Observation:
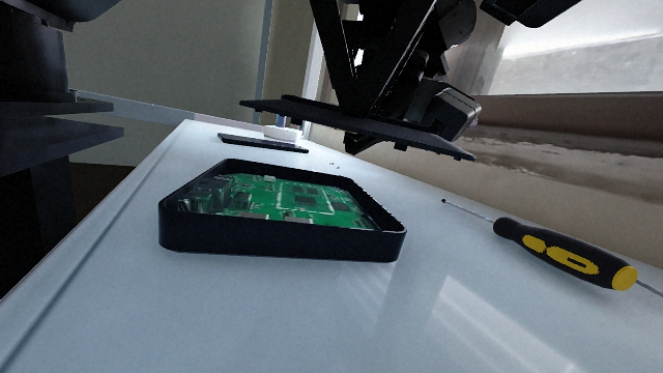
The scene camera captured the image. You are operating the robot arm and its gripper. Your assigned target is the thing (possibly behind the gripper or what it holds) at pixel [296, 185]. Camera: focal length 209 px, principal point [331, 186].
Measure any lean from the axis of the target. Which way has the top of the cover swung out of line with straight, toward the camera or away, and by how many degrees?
Toward the camera, 2°

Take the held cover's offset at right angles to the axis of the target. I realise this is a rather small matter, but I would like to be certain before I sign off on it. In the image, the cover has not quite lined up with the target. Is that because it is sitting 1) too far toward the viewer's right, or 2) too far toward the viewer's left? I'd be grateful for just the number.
1

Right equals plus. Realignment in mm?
-32 mm

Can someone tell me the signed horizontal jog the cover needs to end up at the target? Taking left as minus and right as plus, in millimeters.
-32 mm

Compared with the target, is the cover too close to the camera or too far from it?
Too far
